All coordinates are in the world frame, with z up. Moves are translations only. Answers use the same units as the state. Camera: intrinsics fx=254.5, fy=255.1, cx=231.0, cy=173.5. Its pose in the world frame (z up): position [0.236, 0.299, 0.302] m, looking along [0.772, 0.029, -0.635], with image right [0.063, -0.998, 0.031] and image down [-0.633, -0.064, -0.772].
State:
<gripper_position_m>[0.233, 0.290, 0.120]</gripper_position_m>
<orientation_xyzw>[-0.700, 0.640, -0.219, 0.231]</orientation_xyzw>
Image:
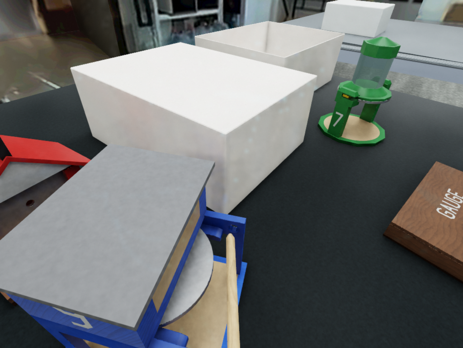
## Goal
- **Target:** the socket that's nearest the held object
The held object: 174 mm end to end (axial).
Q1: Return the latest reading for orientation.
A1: [-0.700, 0.640, -0.219, 0.231]
